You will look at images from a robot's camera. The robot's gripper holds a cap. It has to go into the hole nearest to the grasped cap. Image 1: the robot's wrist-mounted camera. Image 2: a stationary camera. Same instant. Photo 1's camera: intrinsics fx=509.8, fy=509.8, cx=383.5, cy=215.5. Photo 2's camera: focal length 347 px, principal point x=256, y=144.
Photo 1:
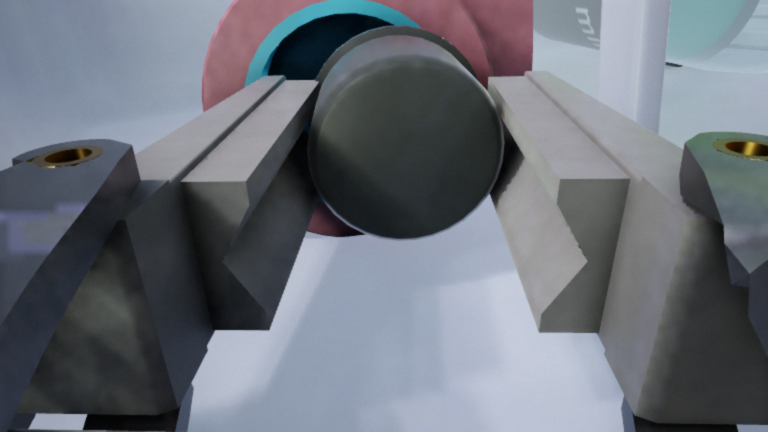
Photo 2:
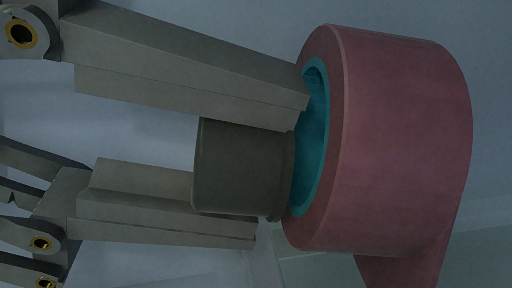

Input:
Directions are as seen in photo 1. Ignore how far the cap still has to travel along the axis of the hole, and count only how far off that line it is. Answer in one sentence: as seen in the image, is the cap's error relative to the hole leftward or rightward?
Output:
Its error is rightward.

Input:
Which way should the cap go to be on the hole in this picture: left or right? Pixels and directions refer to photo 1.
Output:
left
